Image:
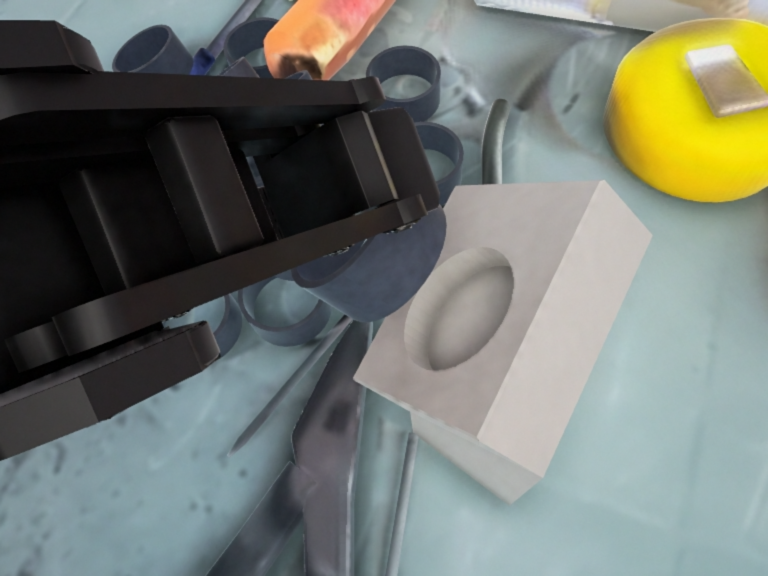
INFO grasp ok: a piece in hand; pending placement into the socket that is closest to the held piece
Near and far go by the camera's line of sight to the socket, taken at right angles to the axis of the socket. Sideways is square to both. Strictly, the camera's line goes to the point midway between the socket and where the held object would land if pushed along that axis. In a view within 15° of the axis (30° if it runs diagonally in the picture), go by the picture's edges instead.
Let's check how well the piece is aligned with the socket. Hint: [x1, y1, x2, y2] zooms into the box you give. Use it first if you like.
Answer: [310, 170, 610, 470]
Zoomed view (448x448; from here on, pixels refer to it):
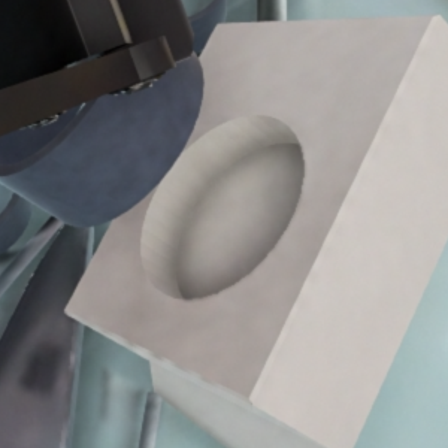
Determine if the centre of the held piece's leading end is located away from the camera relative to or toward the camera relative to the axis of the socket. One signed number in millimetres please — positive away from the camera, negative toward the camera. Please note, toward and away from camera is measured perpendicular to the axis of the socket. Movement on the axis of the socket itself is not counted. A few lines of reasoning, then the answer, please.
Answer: Leading end at (120, 131), socket at (216, 204)
Gap along the axis ≈ 23.5 mm
Pushed straight in, it lands at (227, 210)
Its miss has a component of 12.9 px toward the camera
Scale that way ≈ 4.1 px/mm
Offset = 12.9 / 4.1 = 3.1 mm
=> -3.1
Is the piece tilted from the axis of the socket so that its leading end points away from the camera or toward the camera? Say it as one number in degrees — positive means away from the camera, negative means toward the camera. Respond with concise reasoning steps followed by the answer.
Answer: If it were straight, the piece would be seen about 60° from end-on
It's seen about 58° from end-on
Its tail end leans 60 - 58 = 2° toward the camera, so its leading end points away from the camera
=> 2
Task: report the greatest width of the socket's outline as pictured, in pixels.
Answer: 209 px
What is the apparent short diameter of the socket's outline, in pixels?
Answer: 130 px
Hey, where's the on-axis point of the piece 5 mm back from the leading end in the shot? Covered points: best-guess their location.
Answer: (95, 112)
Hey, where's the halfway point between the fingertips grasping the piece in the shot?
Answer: (56, 36)
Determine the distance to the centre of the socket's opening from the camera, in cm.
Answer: 13.9 cm
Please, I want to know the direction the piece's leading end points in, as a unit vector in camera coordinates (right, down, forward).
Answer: [0.69, 0.47, 0.54]
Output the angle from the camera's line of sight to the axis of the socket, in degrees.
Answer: 52 degrees
